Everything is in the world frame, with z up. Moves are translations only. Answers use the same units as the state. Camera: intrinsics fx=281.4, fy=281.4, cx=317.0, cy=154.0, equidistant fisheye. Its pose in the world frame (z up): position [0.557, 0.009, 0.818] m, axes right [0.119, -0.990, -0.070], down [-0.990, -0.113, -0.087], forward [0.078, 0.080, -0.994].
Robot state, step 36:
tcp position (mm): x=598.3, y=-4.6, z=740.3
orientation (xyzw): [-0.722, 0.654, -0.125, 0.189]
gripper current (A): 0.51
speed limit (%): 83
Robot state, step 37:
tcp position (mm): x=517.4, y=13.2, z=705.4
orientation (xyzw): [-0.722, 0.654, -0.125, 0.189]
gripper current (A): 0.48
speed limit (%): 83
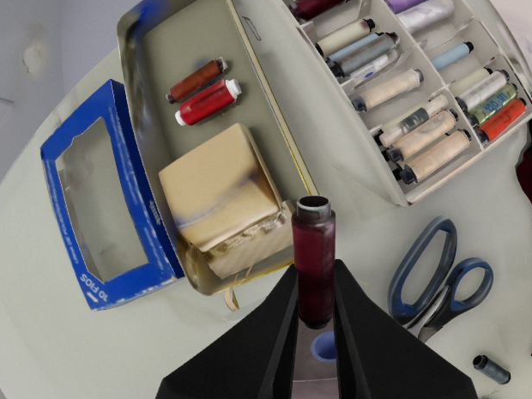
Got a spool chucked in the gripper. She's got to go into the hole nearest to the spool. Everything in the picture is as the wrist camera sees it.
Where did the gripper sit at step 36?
x=598.3, y=-4.6, z=740.3
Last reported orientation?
[-0.722, 0.654, -0.125, 0.189]
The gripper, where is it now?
x=517.4, y=13.2, z=705.4
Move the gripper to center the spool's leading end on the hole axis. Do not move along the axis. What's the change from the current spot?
x=1.6, y=-3.3, z=-1.8
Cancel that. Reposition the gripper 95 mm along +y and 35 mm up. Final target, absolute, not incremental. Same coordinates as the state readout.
x=517.4, y=108.2, z=740.4
